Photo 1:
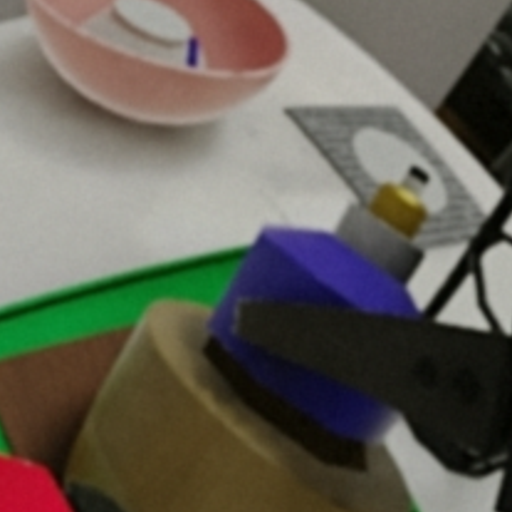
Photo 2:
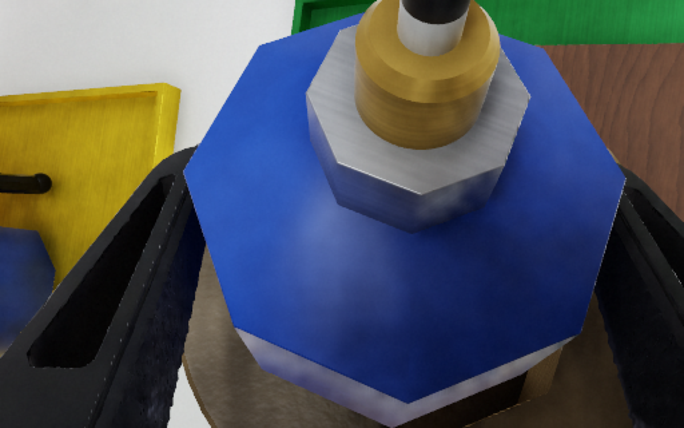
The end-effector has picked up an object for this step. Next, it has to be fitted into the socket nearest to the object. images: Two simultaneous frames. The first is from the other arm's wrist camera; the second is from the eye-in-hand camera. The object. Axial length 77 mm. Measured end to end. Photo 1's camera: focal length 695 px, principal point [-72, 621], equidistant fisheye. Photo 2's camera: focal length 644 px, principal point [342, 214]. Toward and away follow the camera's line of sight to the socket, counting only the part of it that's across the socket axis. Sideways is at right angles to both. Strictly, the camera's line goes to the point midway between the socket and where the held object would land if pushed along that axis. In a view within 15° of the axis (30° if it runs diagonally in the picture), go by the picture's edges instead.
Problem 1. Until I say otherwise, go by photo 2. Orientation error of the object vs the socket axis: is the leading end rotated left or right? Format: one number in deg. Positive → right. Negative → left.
+1

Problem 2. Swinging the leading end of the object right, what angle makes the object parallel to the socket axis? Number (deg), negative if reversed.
-1

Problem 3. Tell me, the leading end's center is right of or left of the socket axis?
left

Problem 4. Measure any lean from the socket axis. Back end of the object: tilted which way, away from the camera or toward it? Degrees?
Away from the camera, 2°

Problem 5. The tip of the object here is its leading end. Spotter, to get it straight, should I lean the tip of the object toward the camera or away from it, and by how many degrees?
Away from the camera, 2°
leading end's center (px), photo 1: [296, 372]
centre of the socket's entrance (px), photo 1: [289, 397]
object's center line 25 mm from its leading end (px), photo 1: [337, 308]
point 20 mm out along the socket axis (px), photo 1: [323, 351]
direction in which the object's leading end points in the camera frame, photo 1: [-0.28, 0.61, 0.74]
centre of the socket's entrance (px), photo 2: [422, 271]
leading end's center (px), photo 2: [390, 250]
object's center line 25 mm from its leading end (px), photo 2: [399, 198]
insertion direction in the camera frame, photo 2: [0.00, 0.37, 0.93]
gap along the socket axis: 11 mm
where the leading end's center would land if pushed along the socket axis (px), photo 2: [386, 265]
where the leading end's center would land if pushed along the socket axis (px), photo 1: [278, 397]
